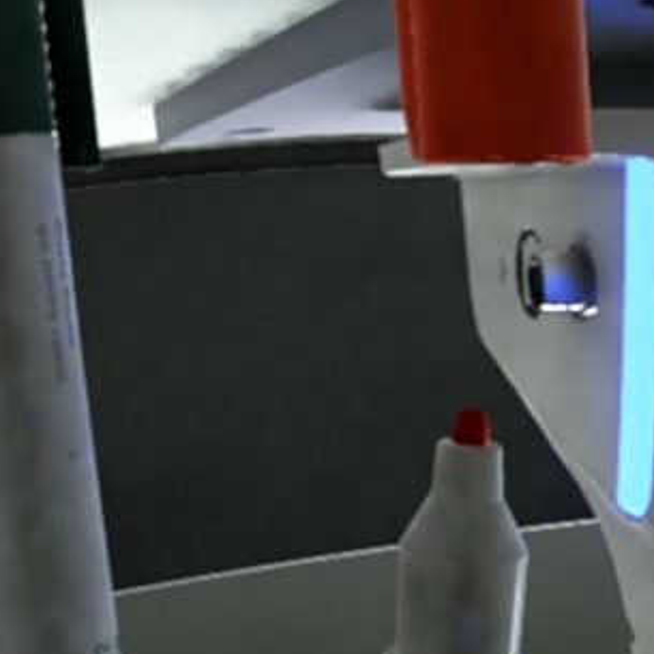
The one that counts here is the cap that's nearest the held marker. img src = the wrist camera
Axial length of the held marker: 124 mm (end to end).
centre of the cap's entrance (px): (505, 159)
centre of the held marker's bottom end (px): (471, 408)
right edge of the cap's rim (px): (580, 158)
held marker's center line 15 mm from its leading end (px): (464, 537)
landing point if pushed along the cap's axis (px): (455, 164)
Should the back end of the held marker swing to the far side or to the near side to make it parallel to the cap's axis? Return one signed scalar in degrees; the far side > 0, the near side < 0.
0
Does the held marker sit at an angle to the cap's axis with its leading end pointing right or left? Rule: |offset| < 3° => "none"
right
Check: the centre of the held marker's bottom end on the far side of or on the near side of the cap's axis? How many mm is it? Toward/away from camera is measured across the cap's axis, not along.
Hard to tell from this view: somewhere between 0 mm and 24 mm to the far side. I'd look again from closer, or from another side.
